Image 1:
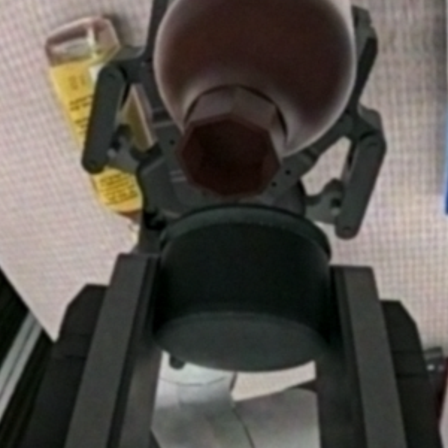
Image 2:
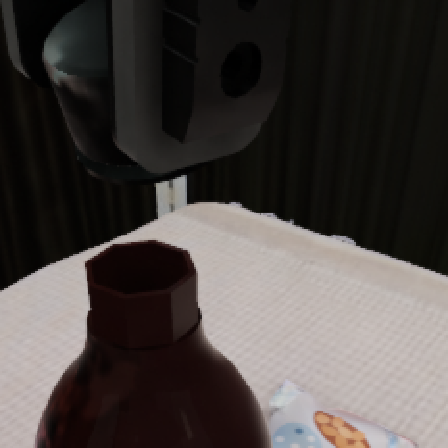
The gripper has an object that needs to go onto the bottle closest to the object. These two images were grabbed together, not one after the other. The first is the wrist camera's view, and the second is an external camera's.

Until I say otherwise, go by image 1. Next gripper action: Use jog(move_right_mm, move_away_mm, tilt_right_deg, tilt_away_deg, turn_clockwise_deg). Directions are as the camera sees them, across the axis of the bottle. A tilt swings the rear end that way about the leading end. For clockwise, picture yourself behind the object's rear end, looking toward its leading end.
jog(-7.2, 2.6, -6, -15, 0)
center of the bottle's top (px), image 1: (227, 159)
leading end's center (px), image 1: (245, 251)
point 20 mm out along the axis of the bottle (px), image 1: (212, 217)
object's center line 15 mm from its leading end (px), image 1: (241, 332)
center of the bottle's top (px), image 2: (140, 266)
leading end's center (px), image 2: (159, 128)
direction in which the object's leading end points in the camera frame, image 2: [0.21, 0.58, 0.79]
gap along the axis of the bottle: 29.8 mm
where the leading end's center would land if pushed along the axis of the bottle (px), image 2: (167, 279)
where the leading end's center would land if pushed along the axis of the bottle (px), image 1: (261, 156)
